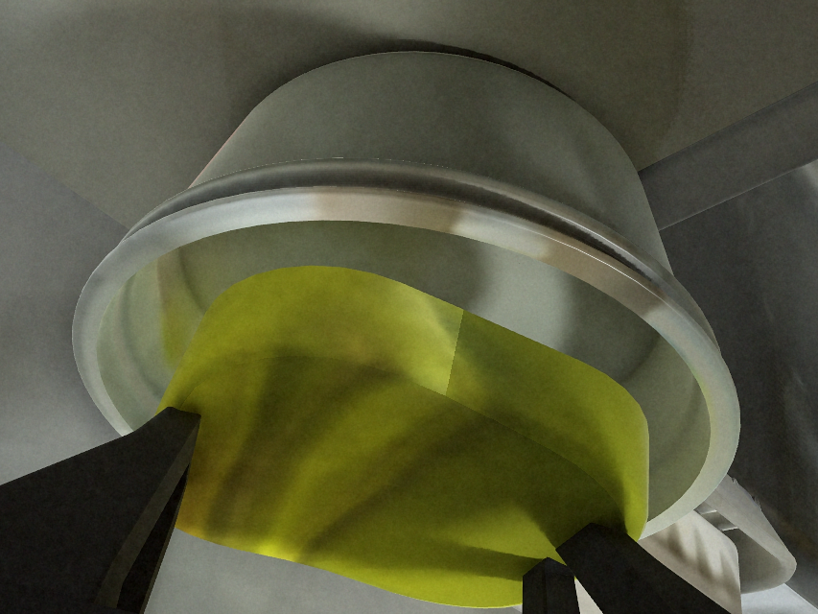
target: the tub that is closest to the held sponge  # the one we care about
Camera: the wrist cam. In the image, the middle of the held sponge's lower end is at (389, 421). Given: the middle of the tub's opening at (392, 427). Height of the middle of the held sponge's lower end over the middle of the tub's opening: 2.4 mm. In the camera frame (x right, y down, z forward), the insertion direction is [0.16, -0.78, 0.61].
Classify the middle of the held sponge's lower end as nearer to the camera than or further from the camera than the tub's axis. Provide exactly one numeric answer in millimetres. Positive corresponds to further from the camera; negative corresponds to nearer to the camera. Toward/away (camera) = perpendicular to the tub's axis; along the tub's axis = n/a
-6.1
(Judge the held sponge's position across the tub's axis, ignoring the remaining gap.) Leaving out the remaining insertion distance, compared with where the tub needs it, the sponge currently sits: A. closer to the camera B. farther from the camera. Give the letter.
A
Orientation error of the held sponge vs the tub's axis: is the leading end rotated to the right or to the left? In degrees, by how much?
1° right
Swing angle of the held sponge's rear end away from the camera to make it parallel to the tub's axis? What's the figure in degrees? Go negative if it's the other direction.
+1
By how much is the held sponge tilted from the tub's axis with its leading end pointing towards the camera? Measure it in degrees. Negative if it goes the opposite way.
-1
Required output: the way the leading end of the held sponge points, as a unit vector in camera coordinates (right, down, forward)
[0.17, -0.77, 0.62]
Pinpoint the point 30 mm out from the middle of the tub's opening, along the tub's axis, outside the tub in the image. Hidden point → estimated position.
(370, 571)
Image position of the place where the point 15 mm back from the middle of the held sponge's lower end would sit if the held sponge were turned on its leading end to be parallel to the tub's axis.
(378, 492)
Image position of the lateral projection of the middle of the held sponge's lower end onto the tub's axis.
(390, 438)
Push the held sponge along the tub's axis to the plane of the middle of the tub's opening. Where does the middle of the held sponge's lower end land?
(391, 411)
